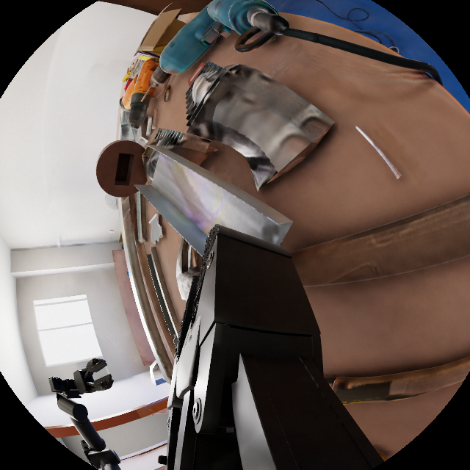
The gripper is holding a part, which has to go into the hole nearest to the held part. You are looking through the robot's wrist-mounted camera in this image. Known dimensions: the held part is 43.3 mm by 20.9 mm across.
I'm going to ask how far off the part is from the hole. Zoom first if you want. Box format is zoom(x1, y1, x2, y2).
zoom(100, 80, 270, 250)
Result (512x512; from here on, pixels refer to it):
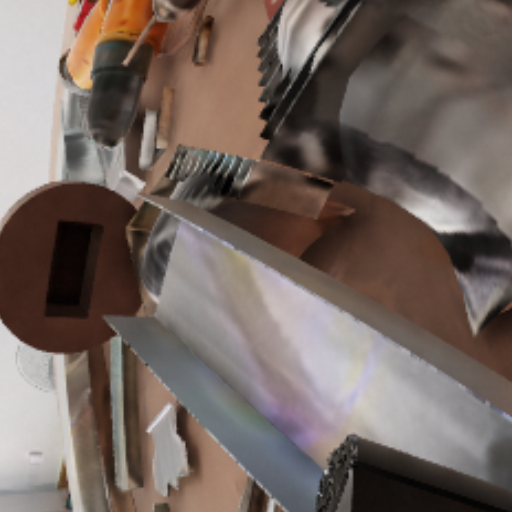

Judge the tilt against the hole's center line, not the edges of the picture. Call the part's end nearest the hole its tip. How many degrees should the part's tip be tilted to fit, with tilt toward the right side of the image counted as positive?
5°

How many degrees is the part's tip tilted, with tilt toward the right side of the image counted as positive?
-5°

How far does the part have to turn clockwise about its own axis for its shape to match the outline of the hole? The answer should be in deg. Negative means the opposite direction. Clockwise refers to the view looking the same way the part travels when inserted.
-1

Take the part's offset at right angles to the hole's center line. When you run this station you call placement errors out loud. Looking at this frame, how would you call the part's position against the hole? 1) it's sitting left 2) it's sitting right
2

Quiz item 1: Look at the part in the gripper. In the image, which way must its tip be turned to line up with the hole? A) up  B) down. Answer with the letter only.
B

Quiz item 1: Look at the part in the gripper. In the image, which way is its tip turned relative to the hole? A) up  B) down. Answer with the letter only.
A

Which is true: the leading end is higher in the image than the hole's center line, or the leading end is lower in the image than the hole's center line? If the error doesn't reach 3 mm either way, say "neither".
Higher

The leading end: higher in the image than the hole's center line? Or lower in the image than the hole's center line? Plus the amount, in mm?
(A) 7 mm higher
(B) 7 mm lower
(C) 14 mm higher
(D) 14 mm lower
C

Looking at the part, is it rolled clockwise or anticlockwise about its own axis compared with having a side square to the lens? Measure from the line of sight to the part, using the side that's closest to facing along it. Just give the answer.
Anticlockwise

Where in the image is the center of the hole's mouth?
(73, 270)

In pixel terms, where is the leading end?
(144, 258)

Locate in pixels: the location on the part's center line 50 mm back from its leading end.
(212, 311)

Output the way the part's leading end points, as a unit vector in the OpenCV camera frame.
[-0.70, -0.55, 0.46]

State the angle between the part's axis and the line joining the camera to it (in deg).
29 deg

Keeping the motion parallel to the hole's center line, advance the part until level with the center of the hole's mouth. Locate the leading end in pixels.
(101, 230)

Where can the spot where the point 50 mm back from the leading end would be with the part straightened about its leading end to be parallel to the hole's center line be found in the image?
(194, 291)
